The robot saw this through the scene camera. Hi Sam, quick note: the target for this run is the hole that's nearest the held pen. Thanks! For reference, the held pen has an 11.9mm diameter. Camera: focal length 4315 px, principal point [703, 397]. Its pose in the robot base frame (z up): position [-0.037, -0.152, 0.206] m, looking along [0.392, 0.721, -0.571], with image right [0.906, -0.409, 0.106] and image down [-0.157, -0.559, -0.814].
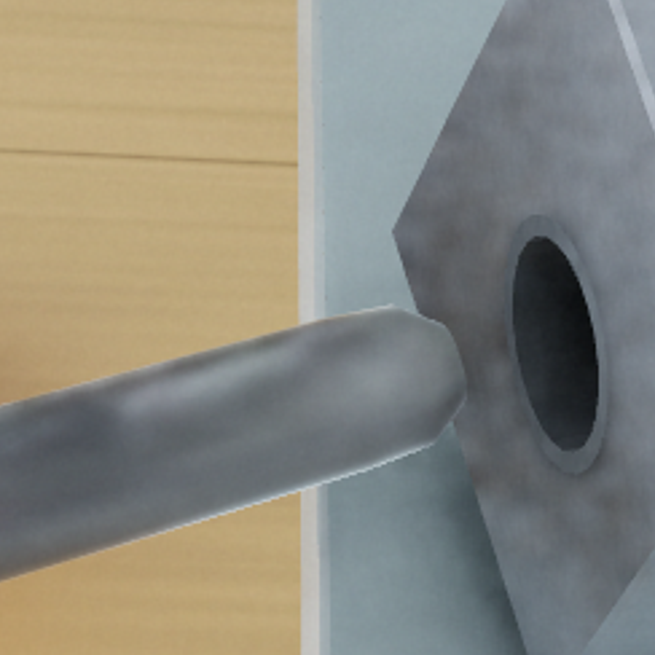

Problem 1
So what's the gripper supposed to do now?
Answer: Tilt the held pen's back end 6° toward the top of the picture and 5° to the near side, pivoting on its leading end. Then slide it straight in.
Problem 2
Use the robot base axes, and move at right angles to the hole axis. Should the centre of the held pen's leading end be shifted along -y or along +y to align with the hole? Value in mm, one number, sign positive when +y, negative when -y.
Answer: 0
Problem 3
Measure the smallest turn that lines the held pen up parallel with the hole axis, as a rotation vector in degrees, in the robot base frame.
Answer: [0, 8, 0]
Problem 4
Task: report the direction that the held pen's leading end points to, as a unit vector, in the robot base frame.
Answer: [0.99, 0.00, 0.14]
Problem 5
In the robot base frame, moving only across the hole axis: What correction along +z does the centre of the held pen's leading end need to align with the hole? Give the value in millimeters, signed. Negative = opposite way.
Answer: 0
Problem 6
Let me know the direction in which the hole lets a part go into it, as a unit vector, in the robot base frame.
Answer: [1.00, 0.00, 0.00]
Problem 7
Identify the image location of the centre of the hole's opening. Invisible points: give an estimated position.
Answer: [554, 344]
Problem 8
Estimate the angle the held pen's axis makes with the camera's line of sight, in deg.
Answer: 75°
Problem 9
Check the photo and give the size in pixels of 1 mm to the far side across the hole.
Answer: 5.0
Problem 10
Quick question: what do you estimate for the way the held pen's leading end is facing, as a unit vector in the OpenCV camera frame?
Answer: [0.91, -0.27, 0.30]
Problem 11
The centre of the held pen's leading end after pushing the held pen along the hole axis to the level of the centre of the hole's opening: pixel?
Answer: [552, 346]
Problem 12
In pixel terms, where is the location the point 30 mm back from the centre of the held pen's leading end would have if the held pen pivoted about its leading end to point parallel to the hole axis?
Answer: [53, 428]
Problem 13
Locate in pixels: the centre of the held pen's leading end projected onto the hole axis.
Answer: [461, 359]
